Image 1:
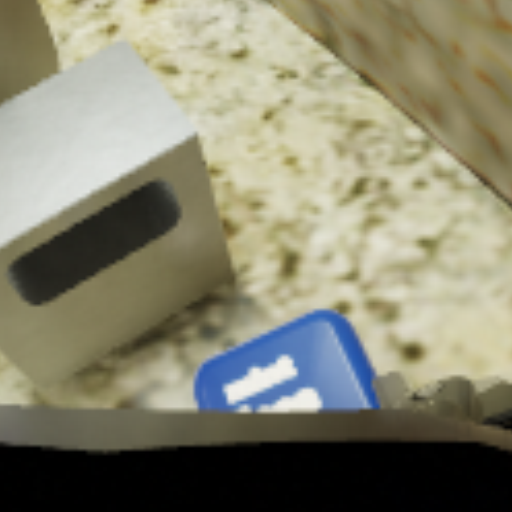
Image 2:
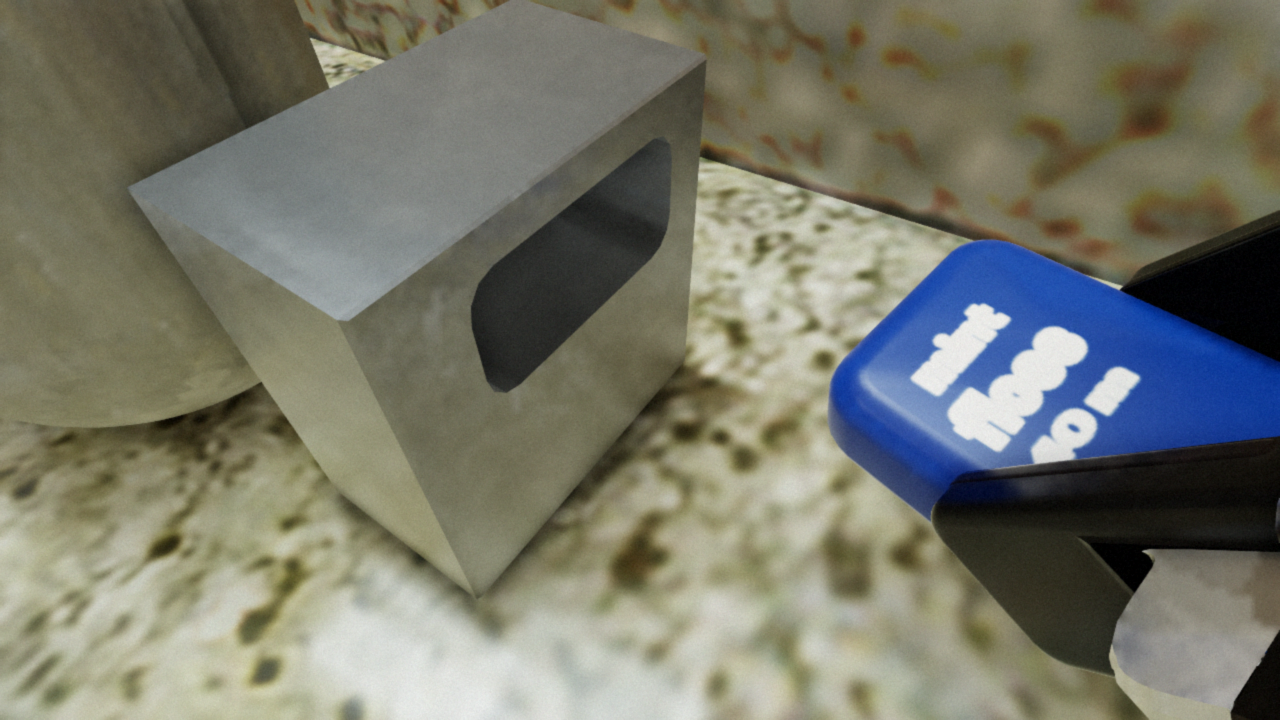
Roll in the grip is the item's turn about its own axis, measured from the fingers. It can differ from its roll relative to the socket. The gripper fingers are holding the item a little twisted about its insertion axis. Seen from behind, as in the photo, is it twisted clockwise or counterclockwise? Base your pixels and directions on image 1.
Counterclockwise

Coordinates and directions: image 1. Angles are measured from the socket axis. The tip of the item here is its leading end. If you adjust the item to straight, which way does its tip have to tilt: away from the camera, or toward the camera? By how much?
Toward the camera, 3.3 degrees

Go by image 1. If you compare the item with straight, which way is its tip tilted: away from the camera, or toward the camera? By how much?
Away from the camera, 3.3 degrees

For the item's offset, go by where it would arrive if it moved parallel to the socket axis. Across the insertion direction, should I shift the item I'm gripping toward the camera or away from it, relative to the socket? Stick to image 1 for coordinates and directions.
I should shift it toward the camera.

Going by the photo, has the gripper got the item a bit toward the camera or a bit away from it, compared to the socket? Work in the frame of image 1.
A bit away from the camera, 10.0 mm.

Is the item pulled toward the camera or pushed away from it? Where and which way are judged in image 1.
pushed

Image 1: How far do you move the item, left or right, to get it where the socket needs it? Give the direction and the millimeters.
19.9 mm left

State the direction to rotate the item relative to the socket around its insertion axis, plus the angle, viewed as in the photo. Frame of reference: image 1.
clockwise, 12.9°

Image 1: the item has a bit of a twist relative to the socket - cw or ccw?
ccw

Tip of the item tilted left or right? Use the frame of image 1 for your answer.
Right
